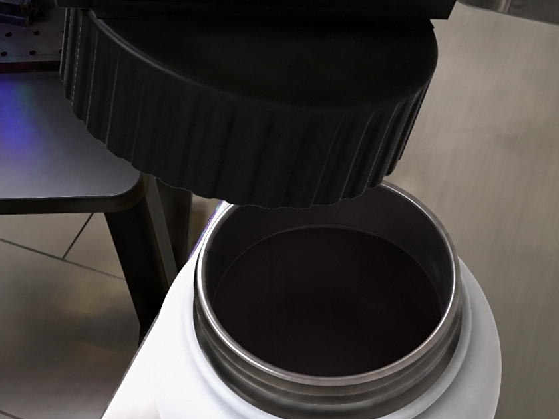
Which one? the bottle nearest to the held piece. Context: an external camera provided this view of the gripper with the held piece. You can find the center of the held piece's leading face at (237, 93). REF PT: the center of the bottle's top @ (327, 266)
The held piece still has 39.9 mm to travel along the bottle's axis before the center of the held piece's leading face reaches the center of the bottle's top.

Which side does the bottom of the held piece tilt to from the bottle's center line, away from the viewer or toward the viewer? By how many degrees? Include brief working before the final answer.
If it were straight, the held piece would be seen about 47° from end-on
It's seen about 57° from end-on
Its tail end leans 57 - 47 = 10° away from the viewer, so its bottom points toward the viewer
So: Toward, 10°
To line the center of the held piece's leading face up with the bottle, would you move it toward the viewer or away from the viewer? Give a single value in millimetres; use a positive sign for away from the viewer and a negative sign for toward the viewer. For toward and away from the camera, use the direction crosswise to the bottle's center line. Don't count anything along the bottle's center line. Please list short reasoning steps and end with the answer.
Bottom at (237, 93), bottle at (327, 266)
Gap along the axis ≈ 39.9 mm
Pushed straight on, it lands at (248, 220)
Its miss has a component of 48.6 px away from the viewer
Scale that way ≈ 3.48 px/mm
Offset = 48.6 / 3.48 = 14.0 mm
So: -14.0
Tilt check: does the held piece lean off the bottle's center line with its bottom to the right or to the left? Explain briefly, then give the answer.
Bottom at (237, 93)
10 mm back along its center line: (249, 49)
If it were straight, that would be at (234, 54)
The difference has a component of 14.5 px to the right
At about 5.31 px/mm, that's 14.5 / 5.31 = 2.7 mm
Its tail end leans asin(2.7 / 10) = 16° that way, so its bottom points to the left
So: Left
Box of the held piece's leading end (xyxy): [60, 2, 402, 211]
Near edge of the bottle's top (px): (335, 385)
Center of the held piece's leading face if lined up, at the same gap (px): (332, 142)
